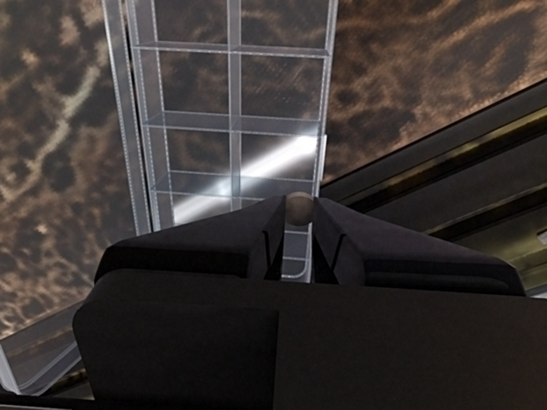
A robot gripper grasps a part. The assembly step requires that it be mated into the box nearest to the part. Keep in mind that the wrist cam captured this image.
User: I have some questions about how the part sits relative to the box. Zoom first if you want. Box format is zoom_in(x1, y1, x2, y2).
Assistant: zoom_in(160, 70, 440, 350)
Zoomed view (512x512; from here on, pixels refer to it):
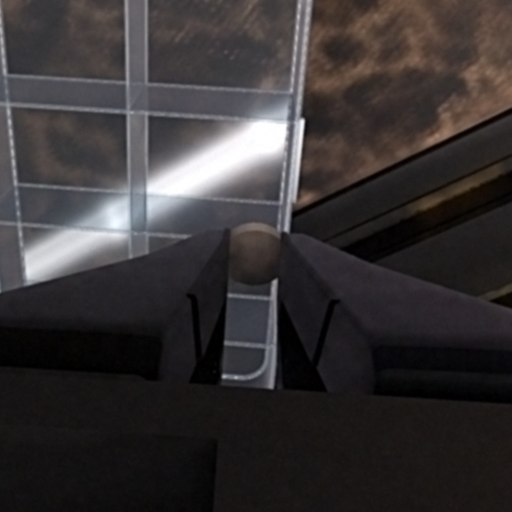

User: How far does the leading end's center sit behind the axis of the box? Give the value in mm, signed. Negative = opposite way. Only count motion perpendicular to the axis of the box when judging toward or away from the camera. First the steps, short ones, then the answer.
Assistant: Leading end at (254, 247), box at (208, 179)
Gap along the axis ≈ 11.2 mm
Pushed straight in, it lands at (256, 220)
Its miss has a component of 33.0 px away from the viewer
Scale that way ≈ 4.75 px/mm
Offset = 33.0 / 4.75 = 6.9 mm
Answer: 6.9

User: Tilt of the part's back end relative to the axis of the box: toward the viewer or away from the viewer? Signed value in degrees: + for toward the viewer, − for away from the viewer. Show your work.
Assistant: Leading end at (254, 247)
10 mm back along its center line: (254, 280)
If it were straight, that would be at (252, 274)
The difference has a component of 5.9 px away from the viewer
At about 5.13 px/mm, that's 5.9 / 5.13 = 1.2 mm
Its back end leans asin(1.2 / 10) = 7° that way, so its leading end points toward the viewer
Answer: -7

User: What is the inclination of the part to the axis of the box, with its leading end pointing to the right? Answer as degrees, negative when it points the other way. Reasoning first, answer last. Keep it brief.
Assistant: Leading end at (254, 247)
10 mm back along its center line: (254, 280)
If it were straight, that would be at (252, 274)
The difference has a component of 3.9 px to the right
At about 5.95 px/mm, that's 3.9 / 5.95 = 0.7 mm
Its back end leans asin(0.7 / 10) = 4° that way, so its leading end points to the left
Answer: -4

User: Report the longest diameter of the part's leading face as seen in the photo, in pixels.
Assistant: 66 px

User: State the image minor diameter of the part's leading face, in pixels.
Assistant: 54 px

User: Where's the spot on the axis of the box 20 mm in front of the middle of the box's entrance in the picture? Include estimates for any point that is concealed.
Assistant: (197, 225)

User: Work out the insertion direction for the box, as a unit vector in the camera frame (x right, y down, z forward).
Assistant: [0.09, -0.46, 0.88]

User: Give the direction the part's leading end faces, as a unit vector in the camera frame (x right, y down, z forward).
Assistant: [0.04, -0.57, 0.82]
